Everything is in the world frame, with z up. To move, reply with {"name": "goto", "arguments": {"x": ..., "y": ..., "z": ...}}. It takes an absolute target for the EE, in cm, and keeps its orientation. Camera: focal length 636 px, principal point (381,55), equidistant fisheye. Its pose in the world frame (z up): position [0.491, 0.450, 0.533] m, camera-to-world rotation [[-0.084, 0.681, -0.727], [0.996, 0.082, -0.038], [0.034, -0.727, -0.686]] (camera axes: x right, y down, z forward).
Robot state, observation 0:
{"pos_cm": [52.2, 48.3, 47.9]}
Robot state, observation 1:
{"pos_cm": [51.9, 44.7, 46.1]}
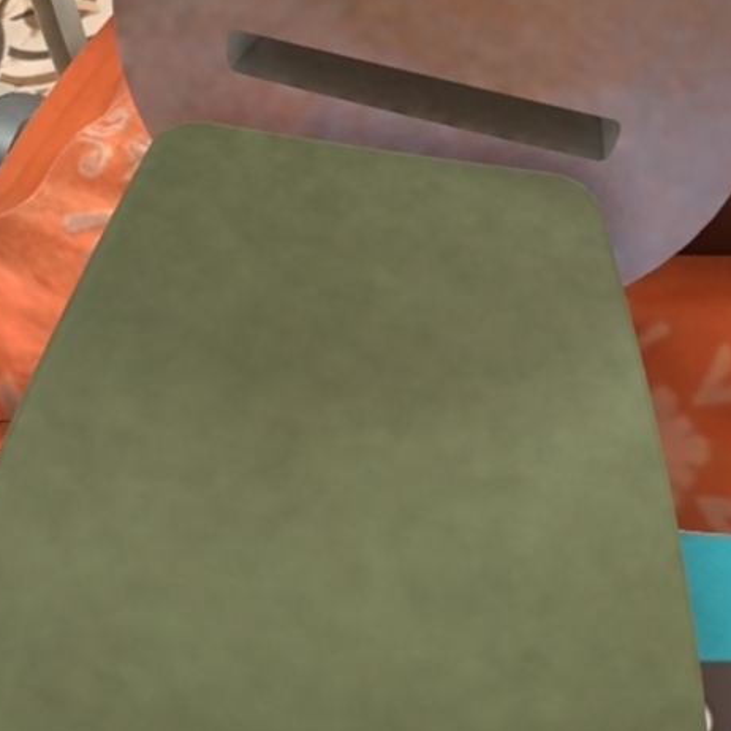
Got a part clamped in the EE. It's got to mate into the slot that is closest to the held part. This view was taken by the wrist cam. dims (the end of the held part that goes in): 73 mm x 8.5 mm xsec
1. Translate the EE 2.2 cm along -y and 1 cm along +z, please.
{"name": "goto", "arguments": {"x": 51.9, "y": 42.5, "z": 47.1}}
